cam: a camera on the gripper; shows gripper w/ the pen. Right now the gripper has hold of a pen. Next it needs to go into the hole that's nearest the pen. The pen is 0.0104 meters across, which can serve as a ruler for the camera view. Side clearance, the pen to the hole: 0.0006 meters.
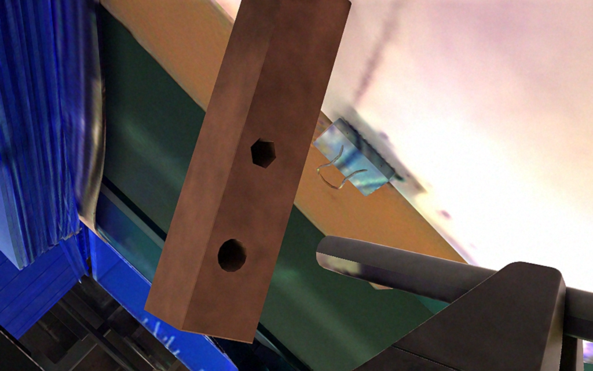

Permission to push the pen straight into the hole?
Not yet. Tilt the pen's back end 3 degrees toward the camera, pivoting on its leading end. Shift the pen 9 mm down in the image and 2 mm toward the camera. Then slide it straight in.
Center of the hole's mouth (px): (232,255)
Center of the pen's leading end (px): (325,251)
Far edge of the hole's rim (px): (246,259)
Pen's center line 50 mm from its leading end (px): (476,288)
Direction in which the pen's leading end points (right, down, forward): [-0.64, -0.08, 0.76]
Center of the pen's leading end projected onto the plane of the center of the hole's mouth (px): (245,231)
